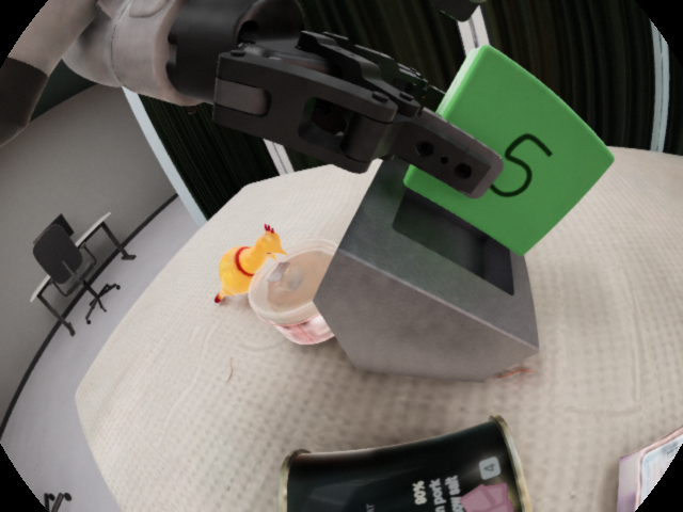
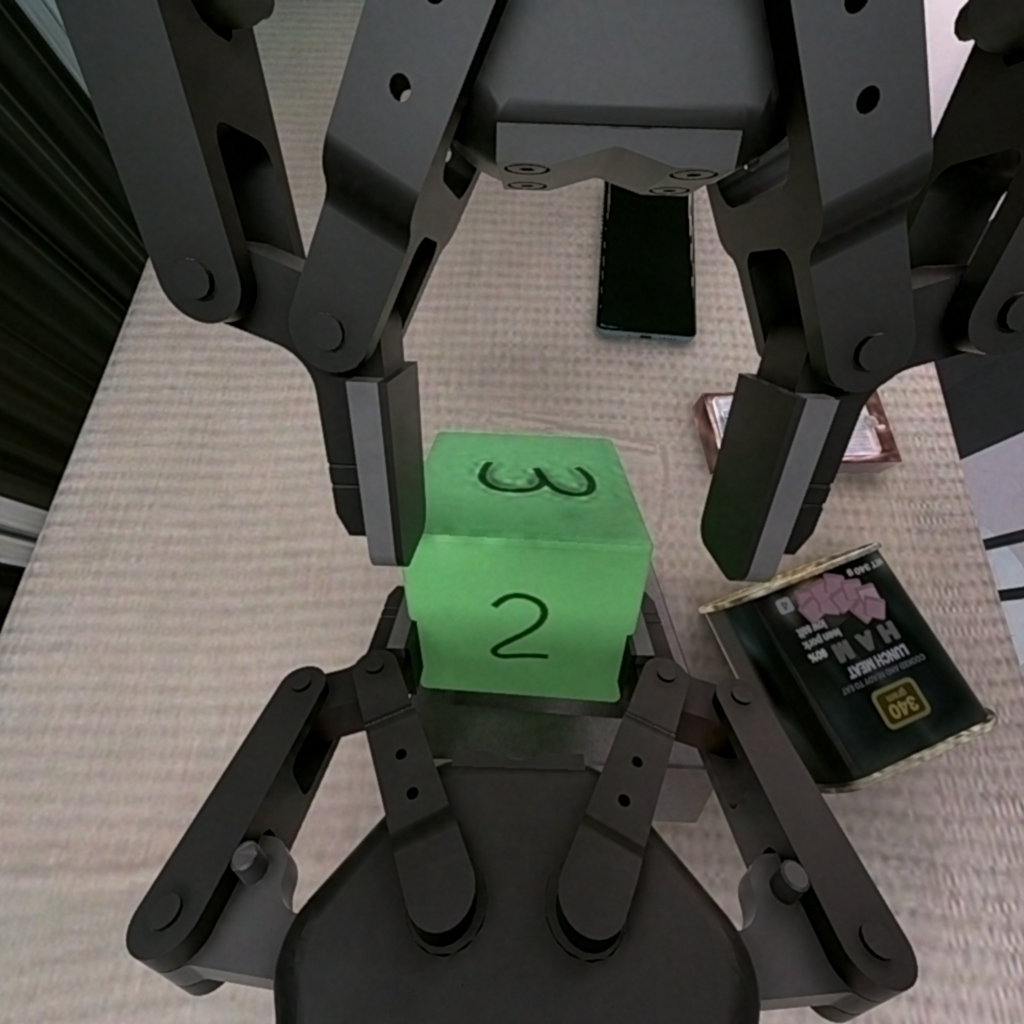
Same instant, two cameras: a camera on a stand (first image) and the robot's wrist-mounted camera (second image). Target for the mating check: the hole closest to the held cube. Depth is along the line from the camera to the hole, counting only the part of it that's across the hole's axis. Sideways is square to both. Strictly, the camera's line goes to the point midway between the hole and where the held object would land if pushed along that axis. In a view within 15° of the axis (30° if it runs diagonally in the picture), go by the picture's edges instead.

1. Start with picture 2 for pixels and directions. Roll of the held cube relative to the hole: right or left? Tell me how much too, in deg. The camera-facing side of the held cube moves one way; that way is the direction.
1° right
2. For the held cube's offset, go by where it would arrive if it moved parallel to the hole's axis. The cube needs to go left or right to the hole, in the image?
Right
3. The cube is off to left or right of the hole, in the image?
Left
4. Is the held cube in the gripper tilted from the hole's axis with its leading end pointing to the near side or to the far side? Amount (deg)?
1° to the near side
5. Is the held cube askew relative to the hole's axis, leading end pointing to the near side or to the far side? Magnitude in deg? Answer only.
1° to the near side
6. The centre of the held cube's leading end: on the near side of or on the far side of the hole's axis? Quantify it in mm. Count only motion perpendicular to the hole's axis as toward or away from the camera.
6.9 mm to the near side
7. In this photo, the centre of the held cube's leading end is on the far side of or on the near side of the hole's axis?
near side
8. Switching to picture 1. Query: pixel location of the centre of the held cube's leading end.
[467, 189]
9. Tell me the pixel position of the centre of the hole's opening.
[462, 222]
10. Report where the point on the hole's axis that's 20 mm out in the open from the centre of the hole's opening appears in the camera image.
[483, 197]
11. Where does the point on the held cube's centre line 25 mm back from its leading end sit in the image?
[493, 155]
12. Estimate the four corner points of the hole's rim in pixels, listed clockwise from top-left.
[411, 162], [503, 218], [518, 300], [391, 229]
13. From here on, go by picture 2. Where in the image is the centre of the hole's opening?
[537, 634]
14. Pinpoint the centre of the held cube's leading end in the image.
[519, 620]
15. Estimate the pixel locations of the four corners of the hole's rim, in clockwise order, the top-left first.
[466, 573], [608, 577], [638, 718], [440, 711]
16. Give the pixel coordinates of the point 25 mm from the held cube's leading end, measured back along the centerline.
[520, 575]
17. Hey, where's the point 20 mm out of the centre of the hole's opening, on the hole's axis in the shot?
[539, 602]
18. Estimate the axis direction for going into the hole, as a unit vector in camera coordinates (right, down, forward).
[0.00, 0.83, 0.55]
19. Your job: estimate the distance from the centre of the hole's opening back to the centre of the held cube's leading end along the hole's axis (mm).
15.7
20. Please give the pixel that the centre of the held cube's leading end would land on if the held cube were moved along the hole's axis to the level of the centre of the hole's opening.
[519, 645]
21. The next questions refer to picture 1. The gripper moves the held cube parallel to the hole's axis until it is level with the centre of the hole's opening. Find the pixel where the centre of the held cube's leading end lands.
[453, 208]
